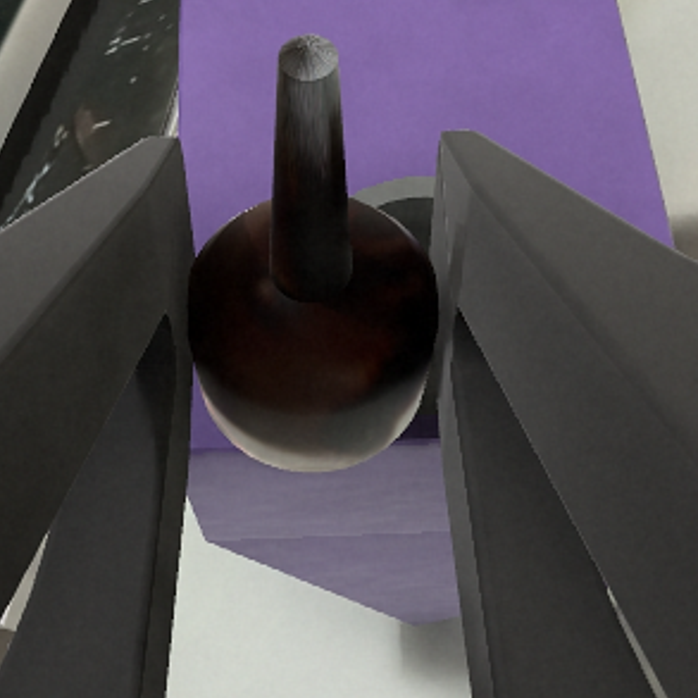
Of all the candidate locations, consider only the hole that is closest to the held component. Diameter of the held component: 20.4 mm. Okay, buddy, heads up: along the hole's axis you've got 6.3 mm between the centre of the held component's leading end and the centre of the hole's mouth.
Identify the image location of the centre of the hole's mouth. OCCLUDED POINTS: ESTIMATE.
(428, 288)

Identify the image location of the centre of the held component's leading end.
(312, 371)

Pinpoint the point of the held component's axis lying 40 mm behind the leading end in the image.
(307, 83)

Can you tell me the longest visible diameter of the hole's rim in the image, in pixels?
224 px

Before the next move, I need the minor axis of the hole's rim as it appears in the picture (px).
191 px

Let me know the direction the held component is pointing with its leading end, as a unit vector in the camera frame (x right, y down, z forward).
[0.04, 0.45, 0.89]

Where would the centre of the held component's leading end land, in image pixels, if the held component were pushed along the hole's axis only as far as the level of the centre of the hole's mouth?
(313, 398)

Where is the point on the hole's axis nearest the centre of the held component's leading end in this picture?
(433, 256)

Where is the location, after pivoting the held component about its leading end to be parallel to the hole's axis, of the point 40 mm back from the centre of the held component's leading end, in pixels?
(297, 77)

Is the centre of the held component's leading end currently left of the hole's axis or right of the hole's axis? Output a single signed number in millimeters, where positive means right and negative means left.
-10.6

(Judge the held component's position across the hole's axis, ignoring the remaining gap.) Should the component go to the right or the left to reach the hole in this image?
The right

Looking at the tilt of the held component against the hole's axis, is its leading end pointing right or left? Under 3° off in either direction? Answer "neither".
neither

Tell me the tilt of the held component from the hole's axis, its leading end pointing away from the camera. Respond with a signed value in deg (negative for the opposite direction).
1

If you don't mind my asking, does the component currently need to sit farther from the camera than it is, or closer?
farther

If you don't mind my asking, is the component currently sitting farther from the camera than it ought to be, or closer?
closer
